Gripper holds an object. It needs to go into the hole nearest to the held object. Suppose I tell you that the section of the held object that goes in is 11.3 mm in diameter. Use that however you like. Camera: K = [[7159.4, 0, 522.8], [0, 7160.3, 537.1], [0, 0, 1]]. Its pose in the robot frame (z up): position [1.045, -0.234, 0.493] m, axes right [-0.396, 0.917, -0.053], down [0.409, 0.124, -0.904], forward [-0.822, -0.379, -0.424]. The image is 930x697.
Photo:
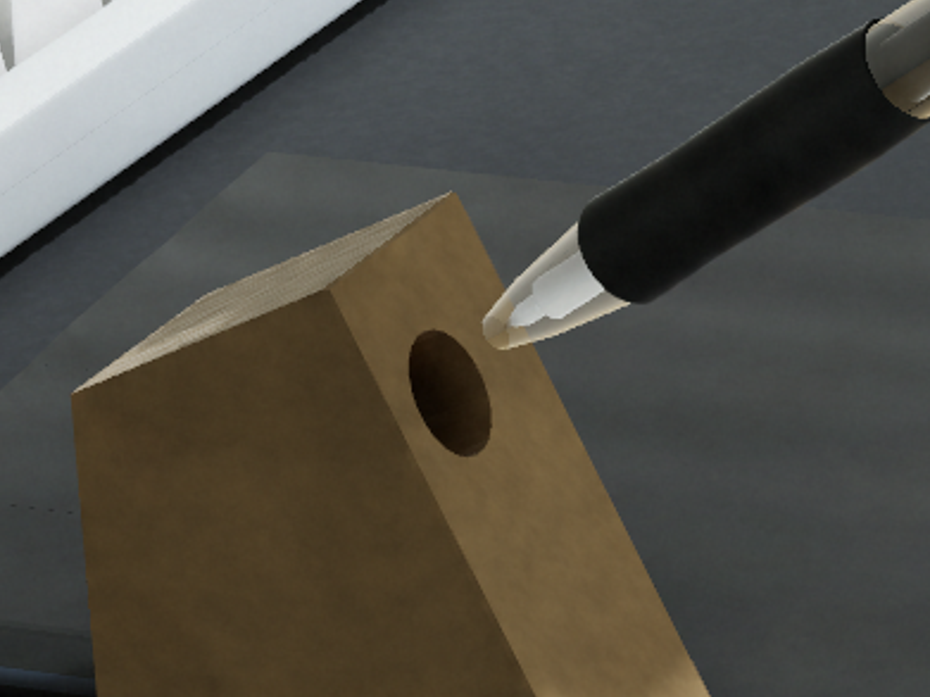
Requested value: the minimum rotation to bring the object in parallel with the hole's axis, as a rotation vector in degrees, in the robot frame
[-10, -2, 3]
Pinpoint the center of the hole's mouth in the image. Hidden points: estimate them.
(450, 393)
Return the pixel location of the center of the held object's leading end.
(495, 332)
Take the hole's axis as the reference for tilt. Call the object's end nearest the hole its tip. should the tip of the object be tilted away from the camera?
no
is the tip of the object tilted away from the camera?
yes
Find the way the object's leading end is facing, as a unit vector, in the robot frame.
[-0.06, -0.80, -0.60]
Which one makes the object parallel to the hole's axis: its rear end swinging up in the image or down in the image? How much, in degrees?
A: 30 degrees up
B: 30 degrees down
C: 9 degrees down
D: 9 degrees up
C
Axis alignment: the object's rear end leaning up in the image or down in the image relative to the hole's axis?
up
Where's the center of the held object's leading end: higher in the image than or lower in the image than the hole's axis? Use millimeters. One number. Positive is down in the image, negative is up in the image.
-4
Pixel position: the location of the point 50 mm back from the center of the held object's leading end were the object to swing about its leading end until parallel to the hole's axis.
(923, 160)
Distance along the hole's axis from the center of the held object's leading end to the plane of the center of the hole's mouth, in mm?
5 mm
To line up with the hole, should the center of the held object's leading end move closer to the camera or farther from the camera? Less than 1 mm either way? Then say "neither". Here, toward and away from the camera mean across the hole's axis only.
closer
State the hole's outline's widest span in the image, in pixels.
135 px
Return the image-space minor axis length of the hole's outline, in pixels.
72 px
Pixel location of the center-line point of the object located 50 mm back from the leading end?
(863, 95)
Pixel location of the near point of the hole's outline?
(416, 406)
